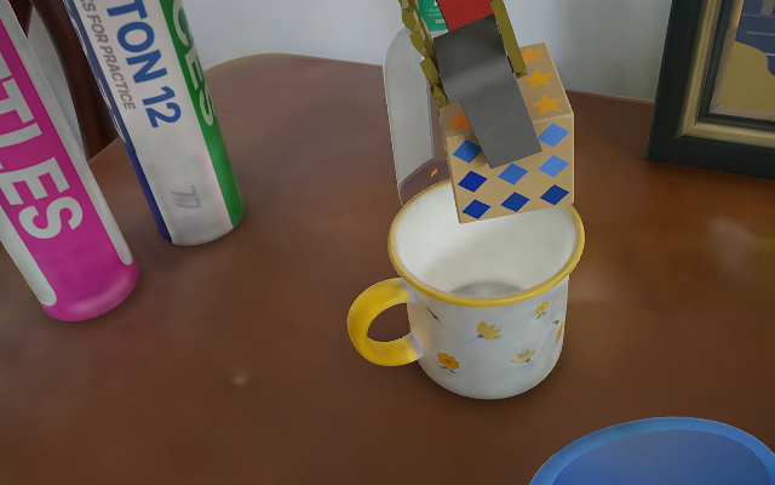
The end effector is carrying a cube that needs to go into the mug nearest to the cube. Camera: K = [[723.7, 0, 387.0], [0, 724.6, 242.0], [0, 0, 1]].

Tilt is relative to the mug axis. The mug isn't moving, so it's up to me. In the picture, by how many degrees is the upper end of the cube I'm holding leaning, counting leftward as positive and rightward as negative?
4°
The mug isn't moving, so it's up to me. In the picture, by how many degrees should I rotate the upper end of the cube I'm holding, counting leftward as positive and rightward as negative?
-4°
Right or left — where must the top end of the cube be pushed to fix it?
It must be pushed to the right.
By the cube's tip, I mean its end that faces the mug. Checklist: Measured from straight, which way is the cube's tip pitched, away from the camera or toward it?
The tip is pitched 7° away from the camera.
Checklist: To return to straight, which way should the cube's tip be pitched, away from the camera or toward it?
The tip should be pitched 7° toward the camera.
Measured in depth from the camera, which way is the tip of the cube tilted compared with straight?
Away from the camera
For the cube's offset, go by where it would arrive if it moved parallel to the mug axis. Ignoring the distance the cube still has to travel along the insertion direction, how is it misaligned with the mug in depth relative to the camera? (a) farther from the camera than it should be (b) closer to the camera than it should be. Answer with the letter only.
a
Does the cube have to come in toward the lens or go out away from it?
in
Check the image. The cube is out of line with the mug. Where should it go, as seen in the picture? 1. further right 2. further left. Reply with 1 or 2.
2
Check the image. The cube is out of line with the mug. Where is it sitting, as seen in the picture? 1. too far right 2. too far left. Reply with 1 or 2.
1
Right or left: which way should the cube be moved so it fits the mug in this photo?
left
